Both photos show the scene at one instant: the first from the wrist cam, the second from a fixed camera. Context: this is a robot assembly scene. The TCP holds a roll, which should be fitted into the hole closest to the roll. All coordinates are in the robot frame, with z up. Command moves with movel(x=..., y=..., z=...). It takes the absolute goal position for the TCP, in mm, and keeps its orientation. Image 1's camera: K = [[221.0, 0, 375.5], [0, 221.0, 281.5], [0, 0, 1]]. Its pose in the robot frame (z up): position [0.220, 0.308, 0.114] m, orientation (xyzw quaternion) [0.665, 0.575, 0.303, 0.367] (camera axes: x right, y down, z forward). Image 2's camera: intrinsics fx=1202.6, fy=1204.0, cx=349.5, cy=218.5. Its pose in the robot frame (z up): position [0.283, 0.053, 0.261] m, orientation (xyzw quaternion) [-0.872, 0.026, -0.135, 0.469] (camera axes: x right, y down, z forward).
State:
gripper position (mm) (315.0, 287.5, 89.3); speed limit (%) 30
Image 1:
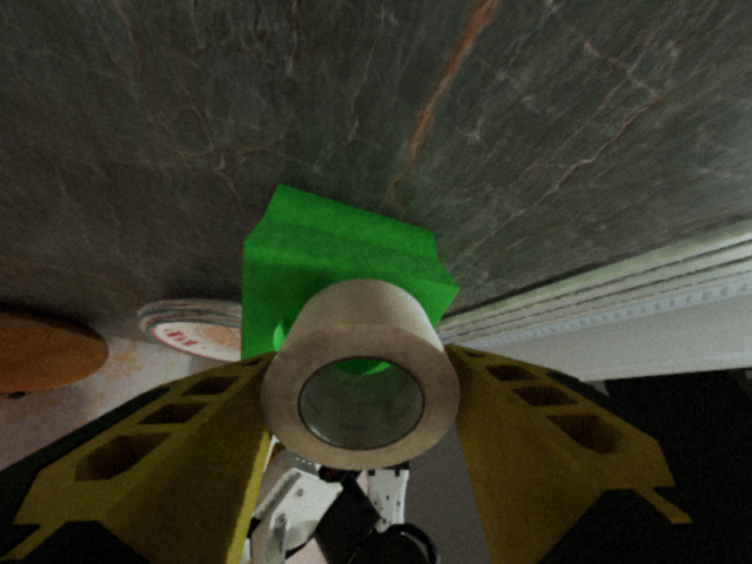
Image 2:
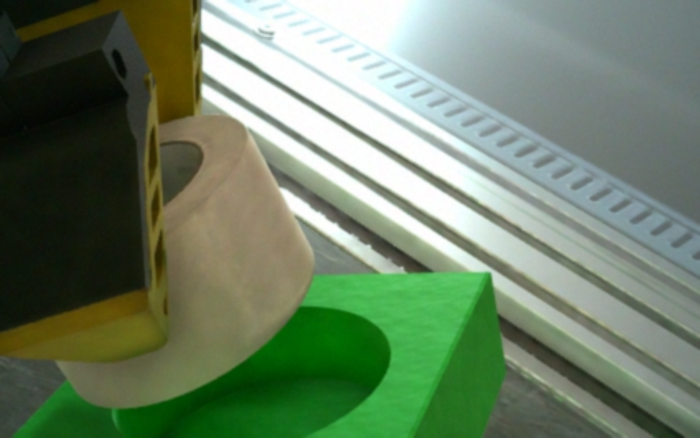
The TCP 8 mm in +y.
movel(x=315.0, y=295.5, z=89.3)
